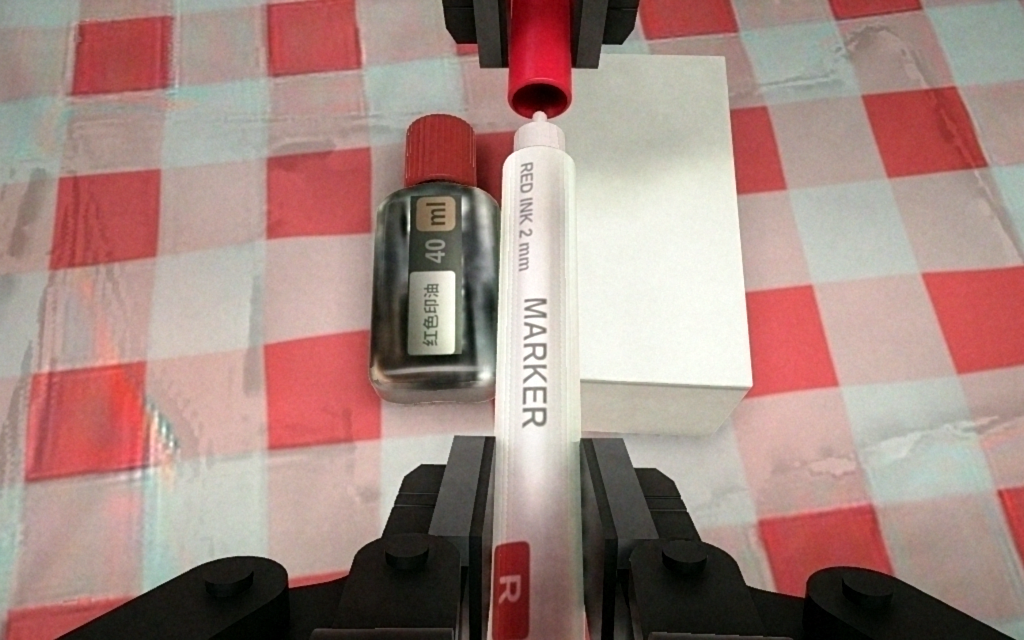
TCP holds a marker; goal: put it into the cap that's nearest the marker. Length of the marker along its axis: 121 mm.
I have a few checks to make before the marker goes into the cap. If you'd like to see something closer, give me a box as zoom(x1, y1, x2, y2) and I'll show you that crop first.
zoom(420, 0, 720, 300)
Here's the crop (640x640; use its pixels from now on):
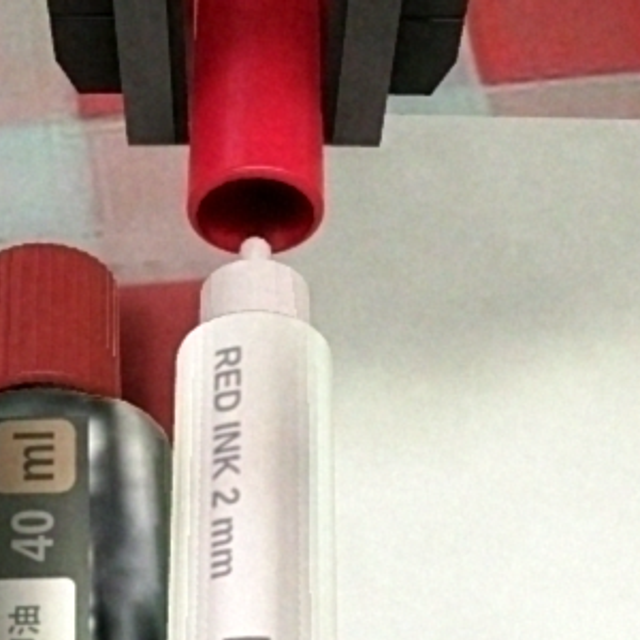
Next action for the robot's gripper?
Tilt the marker's rear end 5 degrees away from the camera, pivoting on its leading end. Shift the marker 2.1 mm away from the camera. Then slide it straight in.
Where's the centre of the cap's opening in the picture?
(255, 216)
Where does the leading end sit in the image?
(255, 241)
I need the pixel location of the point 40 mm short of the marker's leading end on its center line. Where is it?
(252, 590)
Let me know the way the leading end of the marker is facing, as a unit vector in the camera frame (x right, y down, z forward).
[0.02, -0.88, 0.47]
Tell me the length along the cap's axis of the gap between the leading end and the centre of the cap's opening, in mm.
4.6 mm
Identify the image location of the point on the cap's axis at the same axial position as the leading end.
(255, 254)
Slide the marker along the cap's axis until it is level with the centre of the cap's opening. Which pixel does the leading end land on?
(255, 203)
